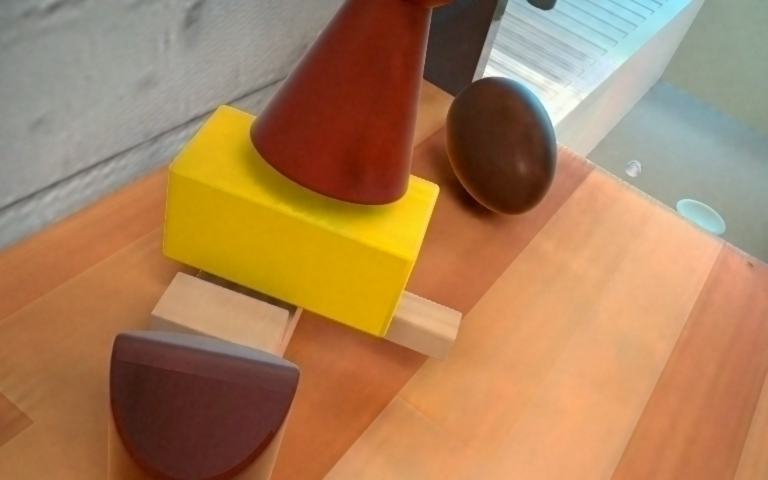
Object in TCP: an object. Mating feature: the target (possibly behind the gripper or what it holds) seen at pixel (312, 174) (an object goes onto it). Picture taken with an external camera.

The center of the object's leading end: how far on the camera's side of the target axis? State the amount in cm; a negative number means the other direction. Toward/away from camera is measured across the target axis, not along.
0.00
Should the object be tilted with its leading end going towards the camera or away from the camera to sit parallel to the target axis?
away
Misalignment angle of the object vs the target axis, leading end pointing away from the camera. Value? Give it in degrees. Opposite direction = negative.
-12.9
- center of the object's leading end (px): (329, 160)
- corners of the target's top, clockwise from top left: (221, 101), (442, 183), (417, 259), (166, 164)
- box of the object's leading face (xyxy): [247, 117, 406, 207]
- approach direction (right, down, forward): [-0.25, 0.71, 0.66]
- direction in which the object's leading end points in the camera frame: [-0.38, 0.80, 0.46]
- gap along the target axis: 0.55 cm
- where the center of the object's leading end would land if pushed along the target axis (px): (324, 178)
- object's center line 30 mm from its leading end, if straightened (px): (359, 46)
